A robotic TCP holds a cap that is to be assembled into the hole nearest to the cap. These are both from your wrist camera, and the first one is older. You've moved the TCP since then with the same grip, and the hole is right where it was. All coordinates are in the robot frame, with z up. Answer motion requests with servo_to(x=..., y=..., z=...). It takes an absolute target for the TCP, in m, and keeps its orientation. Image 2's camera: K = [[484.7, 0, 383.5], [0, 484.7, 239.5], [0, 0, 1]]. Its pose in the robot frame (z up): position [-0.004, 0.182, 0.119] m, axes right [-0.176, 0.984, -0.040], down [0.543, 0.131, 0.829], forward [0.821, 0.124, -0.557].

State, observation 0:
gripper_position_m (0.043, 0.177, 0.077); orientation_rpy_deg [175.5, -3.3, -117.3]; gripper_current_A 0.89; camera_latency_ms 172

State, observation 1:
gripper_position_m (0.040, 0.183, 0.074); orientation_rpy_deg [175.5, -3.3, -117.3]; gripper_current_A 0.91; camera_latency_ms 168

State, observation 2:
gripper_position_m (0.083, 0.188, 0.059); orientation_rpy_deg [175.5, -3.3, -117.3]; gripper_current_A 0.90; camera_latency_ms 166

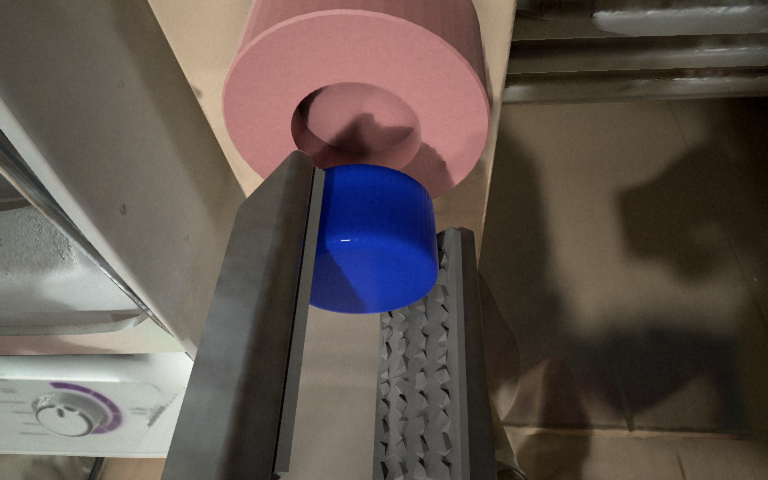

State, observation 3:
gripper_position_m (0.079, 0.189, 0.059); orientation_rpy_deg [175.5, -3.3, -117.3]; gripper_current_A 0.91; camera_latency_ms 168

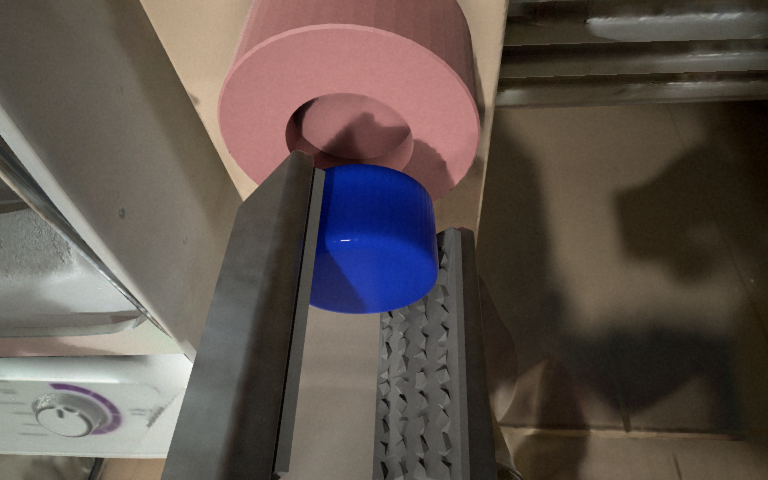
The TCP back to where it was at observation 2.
servo_to(x=0.083, y=0.188, z=0.059)
